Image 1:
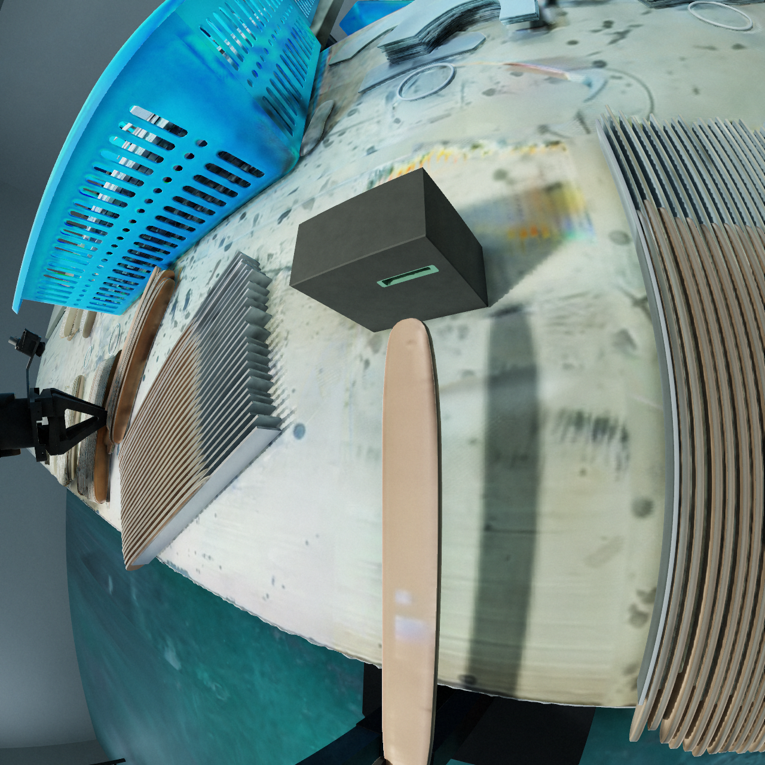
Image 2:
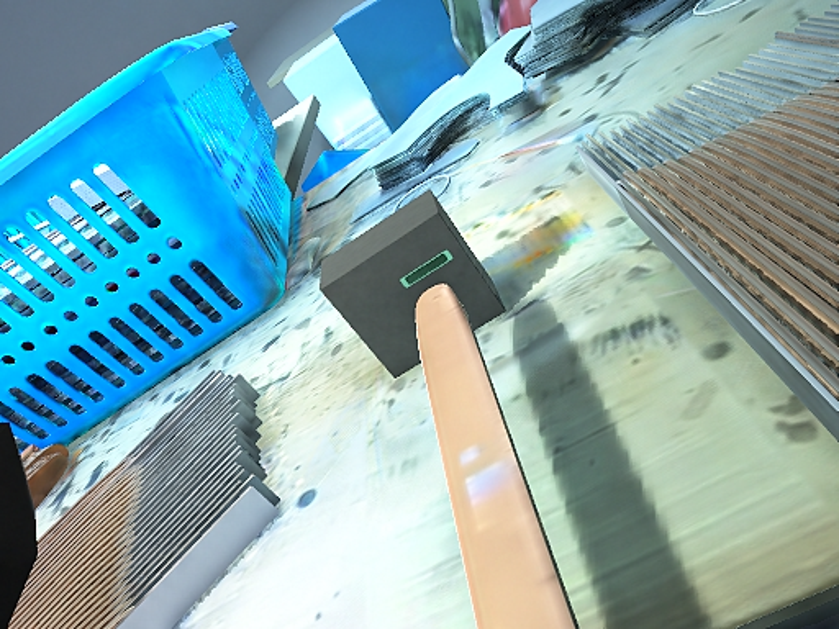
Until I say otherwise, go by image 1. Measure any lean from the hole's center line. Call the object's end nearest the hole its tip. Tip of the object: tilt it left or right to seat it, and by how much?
Right by 2°
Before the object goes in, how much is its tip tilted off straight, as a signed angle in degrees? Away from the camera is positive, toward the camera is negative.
-3°
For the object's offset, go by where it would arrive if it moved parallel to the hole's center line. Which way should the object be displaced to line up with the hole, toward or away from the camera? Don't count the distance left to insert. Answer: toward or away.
toward
